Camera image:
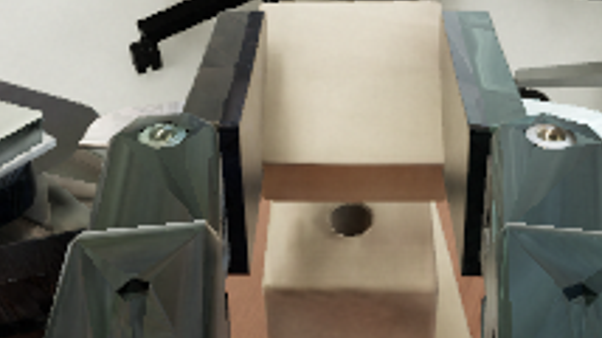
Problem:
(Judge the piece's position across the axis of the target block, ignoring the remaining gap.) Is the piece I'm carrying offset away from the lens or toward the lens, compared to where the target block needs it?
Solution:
It's offset away from the lens.
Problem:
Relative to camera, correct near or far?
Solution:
Near
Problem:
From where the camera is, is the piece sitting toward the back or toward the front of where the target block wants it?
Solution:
back
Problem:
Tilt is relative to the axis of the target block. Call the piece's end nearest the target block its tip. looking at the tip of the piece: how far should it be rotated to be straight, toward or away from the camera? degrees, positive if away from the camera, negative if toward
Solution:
-20.6°
